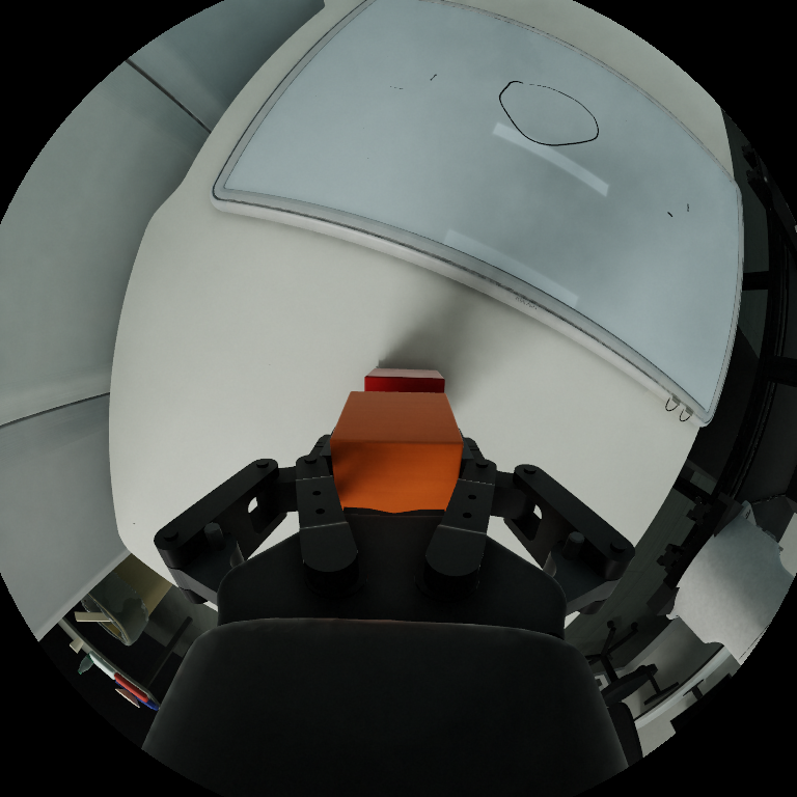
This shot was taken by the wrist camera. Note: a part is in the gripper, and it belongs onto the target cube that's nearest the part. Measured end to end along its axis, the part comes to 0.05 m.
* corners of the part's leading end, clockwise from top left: [349, 390], [446, 392], [439, 470], [354, 468]
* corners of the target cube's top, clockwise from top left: [364, 376], [445, 378], [440, 454], [364, 451]
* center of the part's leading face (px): [397, 433]

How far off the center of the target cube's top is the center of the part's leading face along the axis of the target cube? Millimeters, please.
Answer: Hard to tell from nearly end-on: probably 15 to 34 mm. A side view would settle it.
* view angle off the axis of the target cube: 15°

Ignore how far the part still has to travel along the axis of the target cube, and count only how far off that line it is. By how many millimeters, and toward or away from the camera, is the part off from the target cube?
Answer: 3 mm away from the camera.

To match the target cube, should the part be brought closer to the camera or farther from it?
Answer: Closer
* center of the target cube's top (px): [403, 416]

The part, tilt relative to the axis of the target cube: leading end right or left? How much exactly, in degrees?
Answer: left, 2°

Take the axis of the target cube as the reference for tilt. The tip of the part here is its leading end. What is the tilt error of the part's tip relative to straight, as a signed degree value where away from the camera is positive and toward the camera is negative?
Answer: -11°

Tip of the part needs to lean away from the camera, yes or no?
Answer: Yes
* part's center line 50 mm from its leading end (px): [395, 494]
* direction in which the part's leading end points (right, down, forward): [0.01, -0.39, 0.92]

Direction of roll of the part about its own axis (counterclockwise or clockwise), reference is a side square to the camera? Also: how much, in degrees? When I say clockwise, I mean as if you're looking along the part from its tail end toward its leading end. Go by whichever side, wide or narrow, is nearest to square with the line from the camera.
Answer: counterclockwise, 1°

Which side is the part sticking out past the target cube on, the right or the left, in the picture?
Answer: left
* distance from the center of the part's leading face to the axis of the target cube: 4 mm
